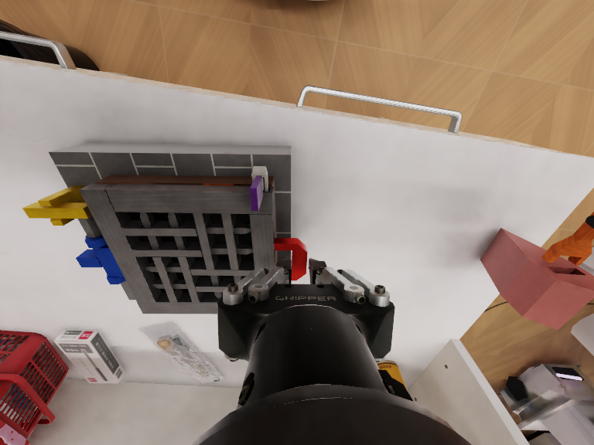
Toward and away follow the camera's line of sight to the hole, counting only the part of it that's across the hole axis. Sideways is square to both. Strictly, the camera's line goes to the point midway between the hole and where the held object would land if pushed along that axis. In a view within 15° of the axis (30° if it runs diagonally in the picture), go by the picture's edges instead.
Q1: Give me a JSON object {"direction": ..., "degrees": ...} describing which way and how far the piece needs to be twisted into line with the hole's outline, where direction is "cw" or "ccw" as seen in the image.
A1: {"direction": "ccw", "degrees": 3.9}
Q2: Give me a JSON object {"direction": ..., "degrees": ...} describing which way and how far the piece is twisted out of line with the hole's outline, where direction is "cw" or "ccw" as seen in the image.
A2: {"direction": "cw", "degrees": 3.9}
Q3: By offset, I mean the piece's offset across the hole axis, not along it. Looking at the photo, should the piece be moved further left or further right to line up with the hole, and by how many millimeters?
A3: Further right, 7.3 mm
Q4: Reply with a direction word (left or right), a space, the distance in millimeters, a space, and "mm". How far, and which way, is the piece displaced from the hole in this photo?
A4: left 7.3 mm
